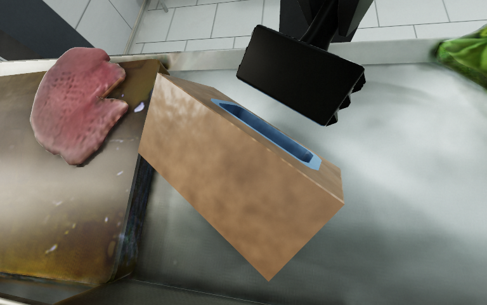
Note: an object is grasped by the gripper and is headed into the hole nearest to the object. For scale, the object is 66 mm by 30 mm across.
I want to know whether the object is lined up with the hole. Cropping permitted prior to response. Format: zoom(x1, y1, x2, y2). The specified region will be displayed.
zoom(160, 0, 430, 270)
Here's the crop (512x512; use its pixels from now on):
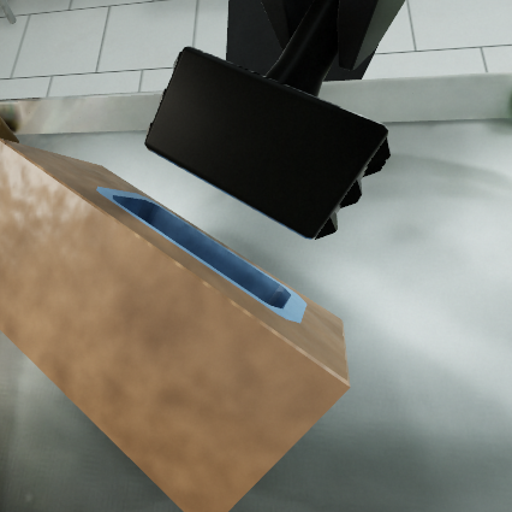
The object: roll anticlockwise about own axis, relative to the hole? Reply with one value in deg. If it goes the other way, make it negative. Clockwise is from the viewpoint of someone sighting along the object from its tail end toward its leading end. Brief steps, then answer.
Across its leading end, its midline runs from (161, 153) to (317, 241)
Matched to the hole, that would run from (160, 153) to (317, 241)
So it's rolled about 1° clockwise
So: -1
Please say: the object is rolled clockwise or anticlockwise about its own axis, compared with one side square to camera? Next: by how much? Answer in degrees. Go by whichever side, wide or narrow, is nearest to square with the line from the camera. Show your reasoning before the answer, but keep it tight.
Across its leading end, its midline runs from (161, 153) to (317, 241)
Square to the camera, that would run from (151, 150) to (315, 238)
So it's rolled about 17° clockwise
So: 17° clockwise
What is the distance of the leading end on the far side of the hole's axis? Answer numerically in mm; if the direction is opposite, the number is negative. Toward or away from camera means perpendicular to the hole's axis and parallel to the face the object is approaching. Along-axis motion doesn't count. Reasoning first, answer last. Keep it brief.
Leading end at (232, 193), hole at (201, 244)
Gap along the axis ≈ 19.3 mm
Pushed straight in, it lands at (202, 244)
Its miss has a component of 1.2 px further from the camera
Scale that way ≈ 0.63 px/mm
Offset = 1.2 / 0.63 = 1.9 mm
So: 1.9
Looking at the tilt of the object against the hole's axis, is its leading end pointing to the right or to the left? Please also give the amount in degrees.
1° right
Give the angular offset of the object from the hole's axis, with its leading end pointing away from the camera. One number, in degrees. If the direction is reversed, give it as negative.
1
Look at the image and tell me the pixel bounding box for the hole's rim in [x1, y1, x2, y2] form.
[104, 193, 292, 312]
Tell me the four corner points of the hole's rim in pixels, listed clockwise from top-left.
(104, 193), (150, 200), (292, 292), (280, 312)
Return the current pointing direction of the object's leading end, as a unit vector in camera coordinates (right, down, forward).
[-0.43, 0.81, 0.40]
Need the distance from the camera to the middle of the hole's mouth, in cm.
11.4 cm
